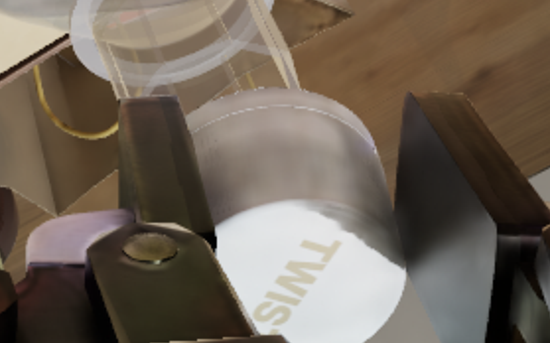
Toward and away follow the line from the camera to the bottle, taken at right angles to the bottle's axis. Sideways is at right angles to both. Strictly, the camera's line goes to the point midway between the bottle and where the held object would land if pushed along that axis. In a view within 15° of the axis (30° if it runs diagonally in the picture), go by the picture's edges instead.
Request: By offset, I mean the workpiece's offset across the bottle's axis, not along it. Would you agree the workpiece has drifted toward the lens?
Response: No
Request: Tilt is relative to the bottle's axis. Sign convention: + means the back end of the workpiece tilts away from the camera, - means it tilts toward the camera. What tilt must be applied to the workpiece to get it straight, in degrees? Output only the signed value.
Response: +15
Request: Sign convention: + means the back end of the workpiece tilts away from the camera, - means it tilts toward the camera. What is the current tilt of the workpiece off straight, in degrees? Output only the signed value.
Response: -15
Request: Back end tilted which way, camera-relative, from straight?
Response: Toward the camera.
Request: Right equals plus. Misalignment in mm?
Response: 1.5 mm
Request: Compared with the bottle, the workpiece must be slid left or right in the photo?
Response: Left
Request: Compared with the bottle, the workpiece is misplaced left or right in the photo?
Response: Right
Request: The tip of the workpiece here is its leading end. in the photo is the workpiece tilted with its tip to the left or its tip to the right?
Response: right
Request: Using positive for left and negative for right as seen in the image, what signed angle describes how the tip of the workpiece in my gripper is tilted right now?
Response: -6°
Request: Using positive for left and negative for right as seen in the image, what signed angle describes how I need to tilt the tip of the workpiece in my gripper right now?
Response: 6°
